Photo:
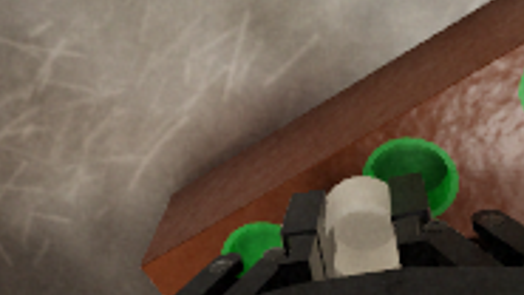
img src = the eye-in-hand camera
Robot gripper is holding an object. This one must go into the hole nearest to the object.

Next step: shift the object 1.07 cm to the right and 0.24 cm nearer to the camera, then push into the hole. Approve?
No. Tilt the object's rear end 7° further from the camera, pivoting on its leading end. Then make that move, and guide it straight in.
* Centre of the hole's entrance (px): (410,180)
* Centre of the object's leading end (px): (363,213)
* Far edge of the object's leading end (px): (364,253)
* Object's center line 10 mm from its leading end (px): (363,236)
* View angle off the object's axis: 27°
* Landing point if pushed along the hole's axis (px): (364,188)
